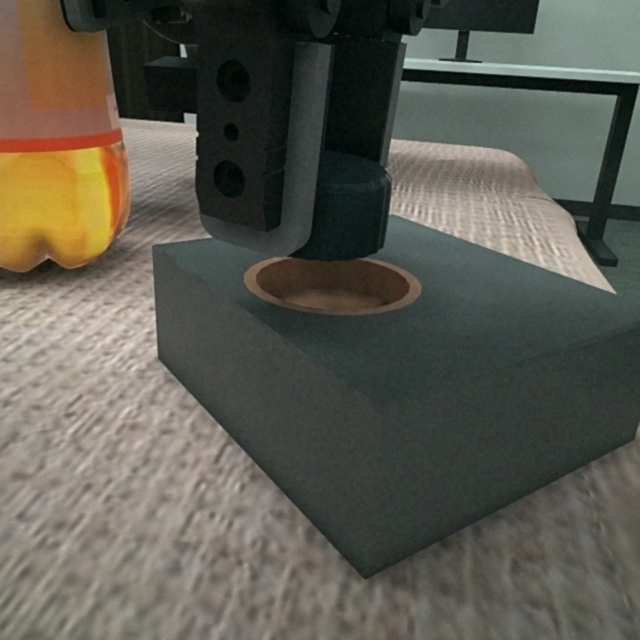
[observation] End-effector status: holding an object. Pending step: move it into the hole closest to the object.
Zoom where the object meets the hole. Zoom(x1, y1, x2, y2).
zoom(150, 120, 500, 470)
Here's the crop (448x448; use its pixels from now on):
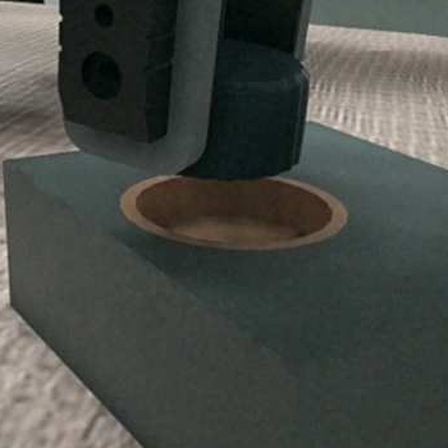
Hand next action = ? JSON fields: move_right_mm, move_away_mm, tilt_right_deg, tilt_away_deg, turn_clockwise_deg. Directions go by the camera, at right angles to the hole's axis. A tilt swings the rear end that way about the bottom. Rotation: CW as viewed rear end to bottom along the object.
{"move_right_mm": 5.0, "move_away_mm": 3.8, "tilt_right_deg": -2, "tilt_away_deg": 4, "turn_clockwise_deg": 0}
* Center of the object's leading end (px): (209, 145)
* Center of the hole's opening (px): (234, 204)
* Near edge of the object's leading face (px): (205, 180)
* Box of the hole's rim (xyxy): [135, 174, 332, 243]
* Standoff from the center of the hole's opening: 12.0 mm
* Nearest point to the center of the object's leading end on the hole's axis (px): (238, 140)
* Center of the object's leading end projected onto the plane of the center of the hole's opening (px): (206, 210)
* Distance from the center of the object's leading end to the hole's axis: 6.2 mm
